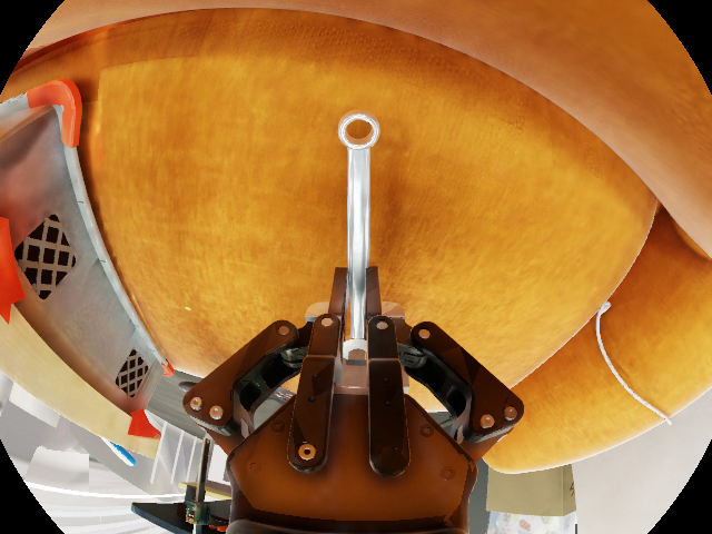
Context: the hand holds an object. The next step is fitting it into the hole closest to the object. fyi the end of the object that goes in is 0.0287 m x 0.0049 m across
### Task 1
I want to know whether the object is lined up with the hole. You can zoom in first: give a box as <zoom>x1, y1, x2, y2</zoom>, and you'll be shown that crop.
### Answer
<zoom>280, 230, 470, 420</zoom>
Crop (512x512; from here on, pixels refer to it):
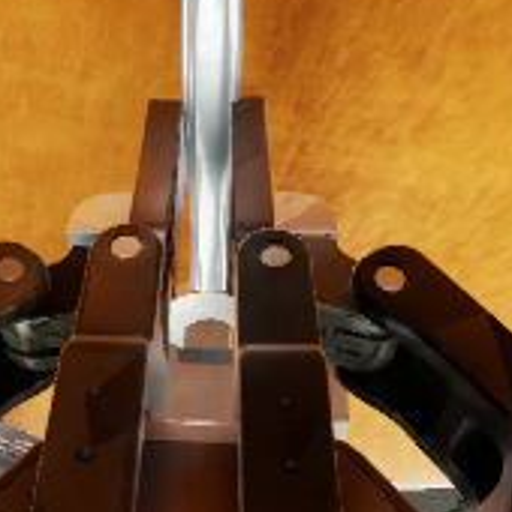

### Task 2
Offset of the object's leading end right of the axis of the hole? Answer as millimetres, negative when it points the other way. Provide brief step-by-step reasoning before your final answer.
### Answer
Leading end at [209, 344], hole at [222, 356]
Gap along the axis ≈ 29.2 mm
Pushed straight in, it lands at [211, 382]
Its miss has a component of 11.9 px left
Scale that way ≈ 3.13 px/mm
Offset = 11.9 / 3.13 = 3.8 mm
=> -3.8

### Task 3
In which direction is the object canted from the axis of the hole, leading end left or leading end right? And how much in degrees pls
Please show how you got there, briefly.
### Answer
Leading end at [209, 344]
50 mm back along its center line: [210, 224]
If it were straight, that would be at [205, 250]
The difference has a component of 6.2 px right
At about 4.34 px/mm, that's 6.2 / 4.34 = 1.4 mm
Its rear end leans asin(1.4 / 50) = 2° that way, so its leading end points left
=> 2° left

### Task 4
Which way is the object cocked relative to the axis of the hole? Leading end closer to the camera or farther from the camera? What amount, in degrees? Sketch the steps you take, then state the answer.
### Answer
Leading end at [209, 344]
50 mm back along its center line: [210, 224]
If it were straight, that would be at [205, 250]
The difference has a component of 27.4 px farther from the camera
At about 3.56 px/mm, that's 27.4 / 3.56 = 7.7 mm
Its rear end leans asin(7.7 / 50) = 9° that way, so its leading end points closer to the camera
=> 9° closer

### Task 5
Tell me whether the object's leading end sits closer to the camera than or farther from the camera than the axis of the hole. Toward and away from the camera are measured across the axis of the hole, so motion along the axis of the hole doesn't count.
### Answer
Closer

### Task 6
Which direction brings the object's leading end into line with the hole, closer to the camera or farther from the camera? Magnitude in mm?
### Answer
9.3 mm farther

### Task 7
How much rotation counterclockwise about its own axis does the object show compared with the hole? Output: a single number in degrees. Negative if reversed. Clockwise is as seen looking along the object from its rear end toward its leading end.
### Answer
3

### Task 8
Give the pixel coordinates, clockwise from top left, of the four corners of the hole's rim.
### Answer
[177, 347], [268, 349], [268, 364], [176, 363]

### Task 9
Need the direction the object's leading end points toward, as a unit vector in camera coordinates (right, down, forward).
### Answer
[0.00, 0.81, 0.59]
